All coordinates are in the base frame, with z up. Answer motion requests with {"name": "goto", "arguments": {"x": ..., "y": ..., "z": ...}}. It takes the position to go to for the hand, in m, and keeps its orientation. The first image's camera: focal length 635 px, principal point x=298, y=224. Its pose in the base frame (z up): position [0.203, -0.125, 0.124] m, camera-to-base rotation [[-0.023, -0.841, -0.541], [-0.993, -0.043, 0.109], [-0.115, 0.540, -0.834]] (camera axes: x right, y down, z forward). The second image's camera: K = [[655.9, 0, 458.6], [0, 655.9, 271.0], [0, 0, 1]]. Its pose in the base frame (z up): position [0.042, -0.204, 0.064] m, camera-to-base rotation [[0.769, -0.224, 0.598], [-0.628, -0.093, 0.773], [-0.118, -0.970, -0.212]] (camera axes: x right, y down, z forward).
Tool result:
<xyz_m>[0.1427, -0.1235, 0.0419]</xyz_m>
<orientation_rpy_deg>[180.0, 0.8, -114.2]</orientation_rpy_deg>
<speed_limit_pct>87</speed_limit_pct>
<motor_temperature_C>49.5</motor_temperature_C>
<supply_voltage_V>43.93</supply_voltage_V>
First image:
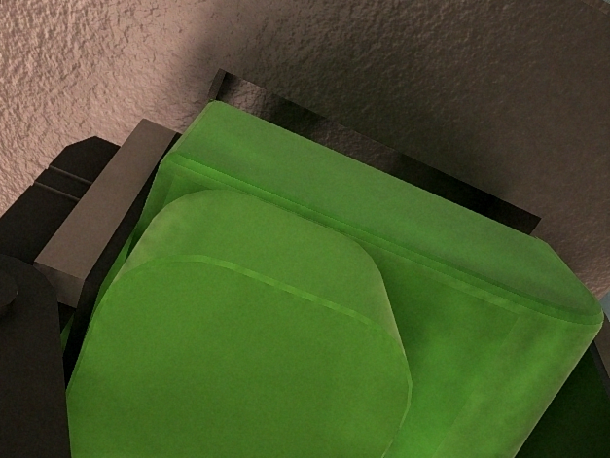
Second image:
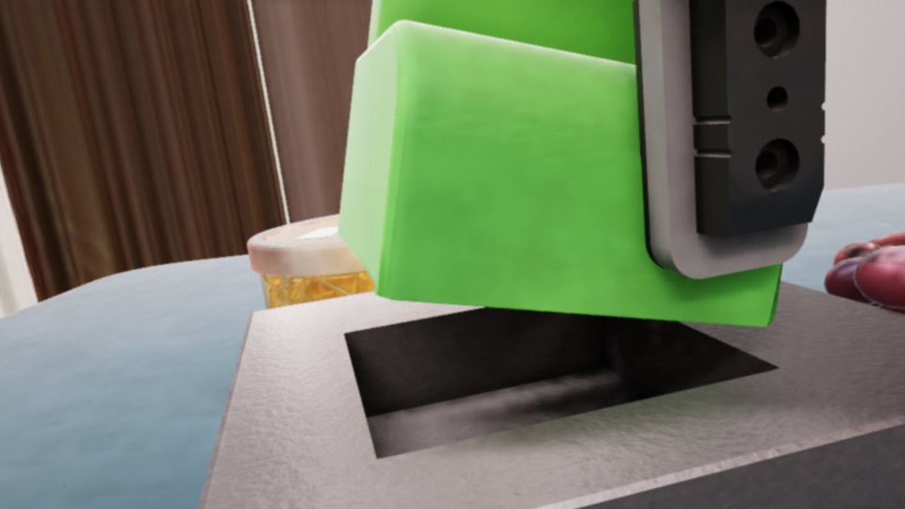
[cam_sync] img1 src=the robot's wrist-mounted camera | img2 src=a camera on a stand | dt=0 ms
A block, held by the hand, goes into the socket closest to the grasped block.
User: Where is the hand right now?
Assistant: [0.1427, -0.1235, 0.0419]
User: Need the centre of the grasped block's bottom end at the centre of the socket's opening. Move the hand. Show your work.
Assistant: Now at [0.1427, -0.1235, 0.0419]
Move by [-0.0002, 0.0010, -0.0151]
x: 0.1427 - 0.0002 = 0.1425
y: -0.1235 + 0.0010 = -0.1225
z: 0.0419 - 0.0151 = 0.0268
So: {"name": "goto", "arguments": {"x": 0.1425, "y": -0.1225, "z": 0.0268}}
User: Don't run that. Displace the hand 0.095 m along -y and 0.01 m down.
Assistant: {"name": "goto", "arguments": {"x": 0.1427, "y": -0.2185, "z": 0.0319}}
